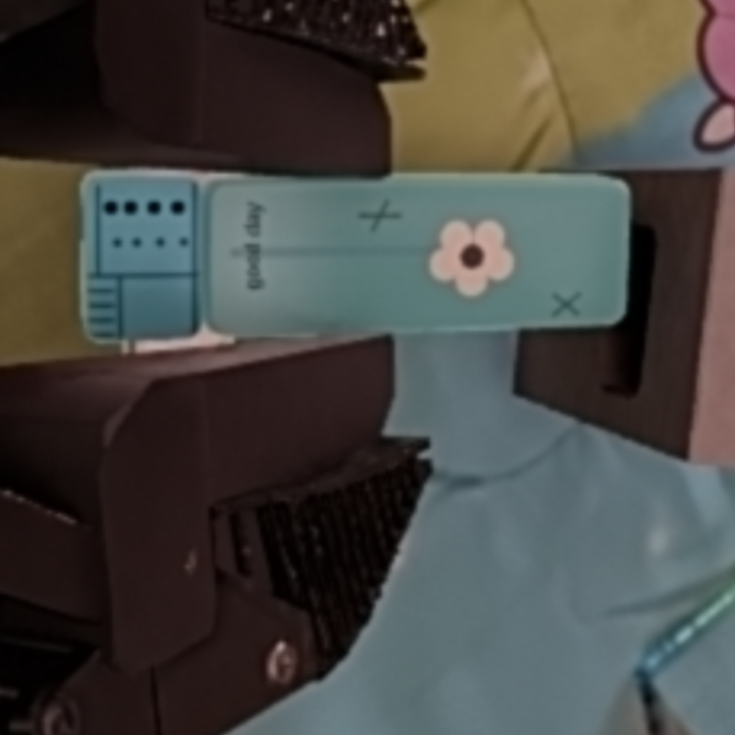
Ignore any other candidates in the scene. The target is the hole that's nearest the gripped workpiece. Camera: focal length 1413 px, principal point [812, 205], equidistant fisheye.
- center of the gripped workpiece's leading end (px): [619, 249]
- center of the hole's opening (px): [626, 309]
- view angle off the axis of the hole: 65.0°
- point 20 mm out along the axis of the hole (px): [508, 297]
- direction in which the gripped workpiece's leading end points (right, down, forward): [0.85, 0.00, 0.53]
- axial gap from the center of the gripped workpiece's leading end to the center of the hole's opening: 4 mm
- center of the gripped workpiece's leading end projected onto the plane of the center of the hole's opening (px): [639, 251]
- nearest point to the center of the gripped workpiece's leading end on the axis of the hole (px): [605, 307]
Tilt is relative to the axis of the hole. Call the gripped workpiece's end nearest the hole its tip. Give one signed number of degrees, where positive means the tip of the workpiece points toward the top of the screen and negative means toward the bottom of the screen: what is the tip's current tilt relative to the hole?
7.3
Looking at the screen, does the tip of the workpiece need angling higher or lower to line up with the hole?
Lower
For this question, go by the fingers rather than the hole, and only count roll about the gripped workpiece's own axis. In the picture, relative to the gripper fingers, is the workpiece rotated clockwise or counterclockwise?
It's rotated clockwise.
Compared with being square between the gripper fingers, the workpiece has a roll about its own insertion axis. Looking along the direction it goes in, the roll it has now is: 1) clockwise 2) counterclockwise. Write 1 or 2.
1
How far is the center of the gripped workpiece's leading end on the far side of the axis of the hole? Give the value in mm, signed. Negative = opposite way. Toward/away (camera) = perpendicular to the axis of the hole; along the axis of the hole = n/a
-3
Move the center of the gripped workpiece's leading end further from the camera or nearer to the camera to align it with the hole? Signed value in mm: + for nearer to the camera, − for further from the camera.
-3
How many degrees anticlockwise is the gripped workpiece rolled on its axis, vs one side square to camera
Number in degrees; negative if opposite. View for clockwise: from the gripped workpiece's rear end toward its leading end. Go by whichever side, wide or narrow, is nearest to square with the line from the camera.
-8.0
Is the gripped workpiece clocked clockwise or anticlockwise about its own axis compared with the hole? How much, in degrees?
clockwise, 5.1°
